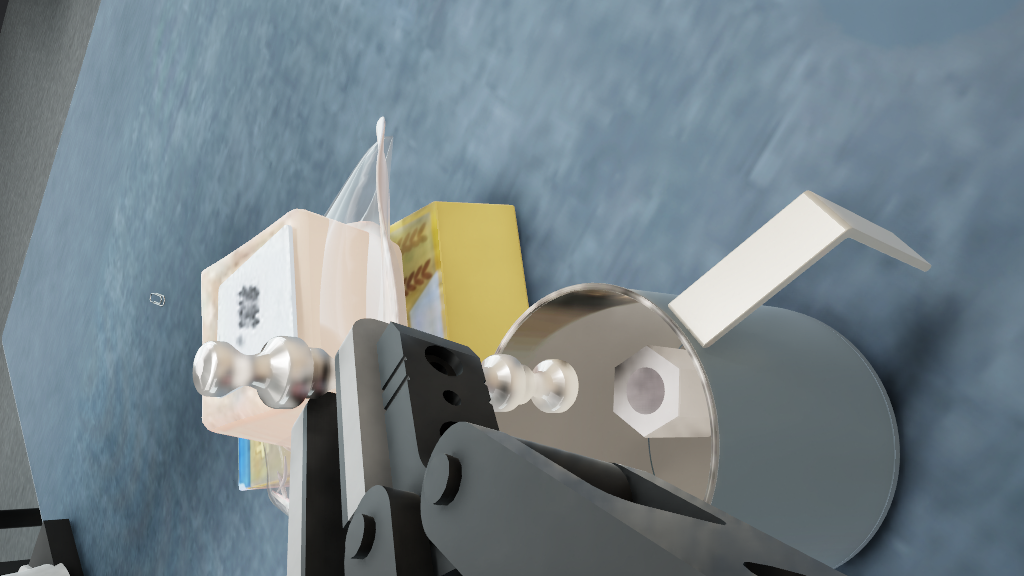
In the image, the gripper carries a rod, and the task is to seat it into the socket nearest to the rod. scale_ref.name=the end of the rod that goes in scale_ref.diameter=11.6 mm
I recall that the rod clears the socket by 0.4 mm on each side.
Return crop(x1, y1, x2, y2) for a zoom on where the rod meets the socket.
crop(420, 156, 840, 576)
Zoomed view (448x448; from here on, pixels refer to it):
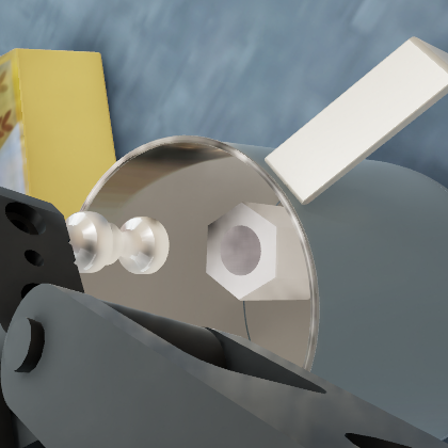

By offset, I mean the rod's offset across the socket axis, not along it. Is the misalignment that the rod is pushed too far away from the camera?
No

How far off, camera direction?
9.3 mm too close to the camera.

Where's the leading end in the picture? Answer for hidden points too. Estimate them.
[149, 245]

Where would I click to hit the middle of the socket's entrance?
[240, 250]

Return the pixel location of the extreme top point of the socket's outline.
[241, 225]

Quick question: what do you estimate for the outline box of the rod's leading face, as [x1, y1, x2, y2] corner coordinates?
[128, 217, 171, 274]

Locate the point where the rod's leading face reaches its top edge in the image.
[151, 217]

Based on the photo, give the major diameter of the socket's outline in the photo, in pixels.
50 px

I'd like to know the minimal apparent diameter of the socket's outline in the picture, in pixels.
41 px

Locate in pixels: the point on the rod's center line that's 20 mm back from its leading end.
[79, 242]

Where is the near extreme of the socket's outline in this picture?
[261, 251]

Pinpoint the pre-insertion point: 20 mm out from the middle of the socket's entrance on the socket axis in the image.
[189, 247]

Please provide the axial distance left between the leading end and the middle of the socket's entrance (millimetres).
44.3 mm

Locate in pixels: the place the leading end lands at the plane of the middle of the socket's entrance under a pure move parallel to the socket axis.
[271, 252]

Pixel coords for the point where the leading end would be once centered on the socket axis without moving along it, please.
[117, 243]

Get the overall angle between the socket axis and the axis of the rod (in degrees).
0°
